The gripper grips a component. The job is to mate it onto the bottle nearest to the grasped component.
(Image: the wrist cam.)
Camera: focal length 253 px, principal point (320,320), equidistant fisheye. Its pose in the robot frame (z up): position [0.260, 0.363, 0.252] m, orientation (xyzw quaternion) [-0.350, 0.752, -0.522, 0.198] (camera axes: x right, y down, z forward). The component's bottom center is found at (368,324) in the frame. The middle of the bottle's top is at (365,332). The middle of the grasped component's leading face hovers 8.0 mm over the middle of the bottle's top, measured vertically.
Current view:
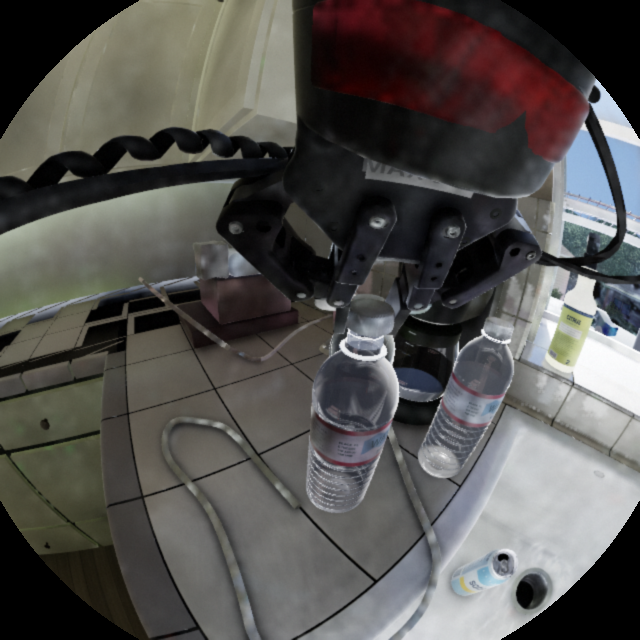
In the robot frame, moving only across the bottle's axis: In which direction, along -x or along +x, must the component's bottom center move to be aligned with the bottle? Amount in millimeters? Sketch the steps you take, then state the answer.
Move right ≈ -1.1 mm, along [-0.83, -0.56, 0.00]
Move to the far side ≈ 5.8 mm, along [0.56, -0.83, 0.00]
x: -1.1 × -0.83 + 5.8 × 0.56 = 4.2 mm
Final answer: 4.2 mm +x
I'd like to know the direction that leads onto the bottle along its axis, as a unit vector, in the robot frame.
[0.00, 0.00, -1.00]
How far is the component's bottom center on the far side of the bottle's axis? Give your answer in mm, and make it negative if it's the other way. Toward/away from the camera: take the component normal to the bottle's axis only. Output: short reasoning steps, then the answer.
Bottom at (368,324), bottle at (365,332)
Gap along the axis ≈ 8.0 mm
Pushed straight on, it lands at (367,336)
Its miss has a component of 3.8 px to the near side
Scale that way ≈ 0.65 px/mm
Offset = 3.8 / 0.65 = 5.8 mm
Final answer: -5.8
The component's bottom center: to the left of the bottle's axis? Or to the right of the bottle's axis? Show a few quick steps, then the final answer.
Bottom at (368,324), bottle at (365,332)
Gap along the axis ≈ 8.0 mm
Pushed straight on, it lands at (367,336)
Its miss has a component of 1.8 px right
Scale that way ≈ 1.58 px/mm
Offset = 1.8 / 1.58 = 1.1 mm
Final answer: Right
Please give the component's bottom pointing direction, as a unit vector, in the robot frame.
[0.05, -0.09, -0.99]
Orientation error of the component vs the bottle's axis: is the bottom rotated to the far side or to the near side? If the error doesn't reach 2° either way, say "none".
Far side
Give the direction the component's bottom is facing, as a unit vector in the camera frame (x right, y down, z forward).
[-0.04, 0.88, 0.46]
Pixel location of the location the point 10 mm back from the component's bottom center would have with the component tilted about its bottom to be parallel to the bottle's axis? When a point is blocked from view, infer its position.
(371,308)
